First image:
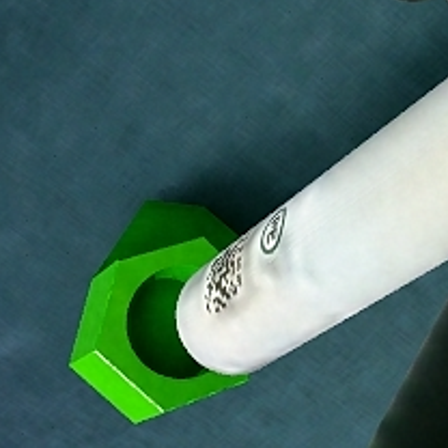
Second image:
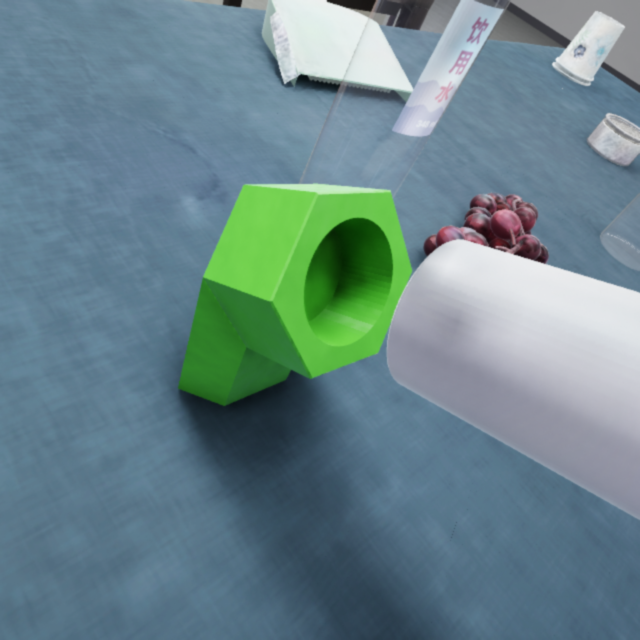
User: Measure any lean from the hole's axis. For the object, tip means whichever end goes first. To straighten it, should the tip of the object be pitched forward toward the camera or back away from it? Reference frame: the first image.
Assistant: The tip should be pitched back away from the camera.
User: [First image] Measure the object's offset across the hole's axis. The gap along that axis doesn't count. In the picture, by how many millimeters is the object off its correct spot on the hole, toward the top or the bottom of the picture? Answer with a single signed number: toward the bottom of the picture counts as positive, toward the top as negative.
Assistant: +7 mm
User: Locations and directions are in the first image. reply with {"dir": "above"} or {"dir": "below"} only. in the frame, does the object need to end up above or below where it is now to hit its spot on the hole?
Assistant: {"dir": "above"}
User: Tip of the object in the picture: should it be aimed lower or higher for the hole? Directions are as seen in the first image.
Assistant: higher
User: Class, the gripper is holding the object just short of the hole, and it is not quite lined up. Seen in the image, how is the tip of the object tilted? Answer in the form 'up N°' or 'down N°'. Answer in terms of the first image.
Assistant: down 4°
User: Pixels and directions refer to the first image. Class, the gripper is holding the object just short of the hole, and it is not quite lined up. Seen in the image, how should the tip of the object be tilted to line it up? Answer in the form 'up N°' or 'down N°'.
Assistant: up 4°
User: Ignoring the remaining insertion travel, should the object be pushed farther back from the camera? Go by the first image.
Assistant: No.
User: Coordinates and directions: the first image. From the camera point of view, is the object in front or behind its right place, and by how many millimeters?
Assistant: Behind, 2 mm
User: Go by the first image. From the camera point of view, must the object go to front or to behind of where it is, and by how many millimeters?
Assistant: To front, 2 mm
